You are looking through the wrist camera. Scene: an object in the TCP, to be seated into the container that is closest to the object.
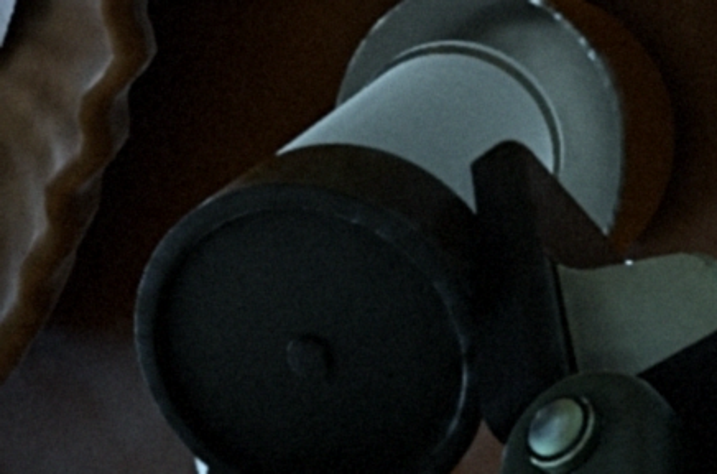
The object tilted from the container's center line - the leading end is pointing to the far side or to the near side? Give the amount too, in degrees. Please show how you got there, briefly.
Leading end at (454, 149)
50 mm back along its center line: (367, 273)
If it were straight, that would be at (225, 195)
The difference has a component of 101.3 px to the near side
At about 7.1 px/mm, that's 101.3 / 7.1 = 14.3 mm
Its back end leans asin(14.3 / 50) = 17° that way, so its leading end points to the far side
Answer: Far side, 17°
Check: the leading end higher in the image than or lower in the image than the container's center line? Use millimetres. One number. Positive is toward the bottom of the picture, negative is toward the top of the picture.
-1.0
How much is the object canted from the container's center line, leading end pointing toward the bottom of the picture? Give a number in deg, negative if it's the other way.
-13
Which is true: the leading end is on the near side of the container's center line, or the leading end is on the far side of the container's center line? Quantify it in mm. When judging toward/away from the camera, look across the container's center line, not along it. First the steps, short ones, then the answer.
Leading end at (454, 149), container at (465, 153)
Gap along the axis ≈ 8.7 mm
Pushed straight in, it lands at (481, 143)
Its miss has a component of 18.4 px to the near side
Scale that way ≈ 5.38 px/mm
Offset = 18.4 / 5.38 = 3.4 mm
Answer: Near side, 3.4 mm
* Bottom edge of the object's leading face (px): (480, 248)
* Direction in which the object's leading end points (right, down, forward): [0.22, -0.35, 0.91]
